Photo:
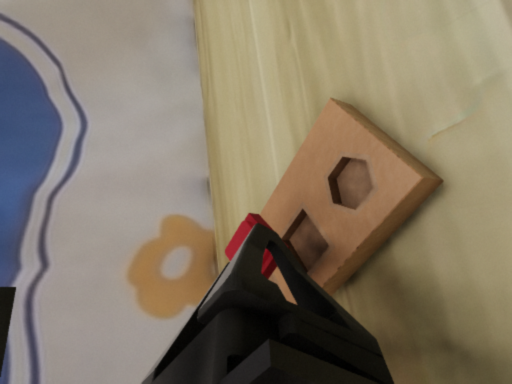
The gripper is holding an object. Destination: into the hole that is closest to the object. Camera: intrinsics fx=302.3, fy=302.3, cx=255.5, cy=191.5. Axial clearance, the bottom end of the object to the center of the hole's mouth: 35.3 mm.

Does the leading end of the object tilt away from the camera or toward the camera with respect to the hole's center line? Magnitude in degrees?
Away, 12 degrees
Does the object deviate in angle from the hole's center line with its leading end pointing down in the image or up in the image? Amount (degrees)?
Down, 2 degrees
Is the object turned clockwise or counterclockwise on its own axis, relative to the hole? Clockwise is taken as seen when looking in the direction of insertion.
Counterclockwise
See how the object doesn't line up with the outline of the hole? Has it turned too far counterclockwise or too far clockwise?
counterclockwise
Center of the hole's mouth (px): (302, 242)
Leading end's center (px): (260, 250)
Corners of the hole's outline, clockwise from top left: (302, 208), (329, 246), (302, 278), (280, 240)
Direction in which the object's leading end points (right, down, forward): [0.68, 0.13, 0.72]
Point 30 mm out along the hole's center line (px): (267, 244)
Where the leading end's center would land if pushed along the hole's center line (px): (303, 247)
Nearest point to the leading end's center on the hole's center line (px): (260, 245)
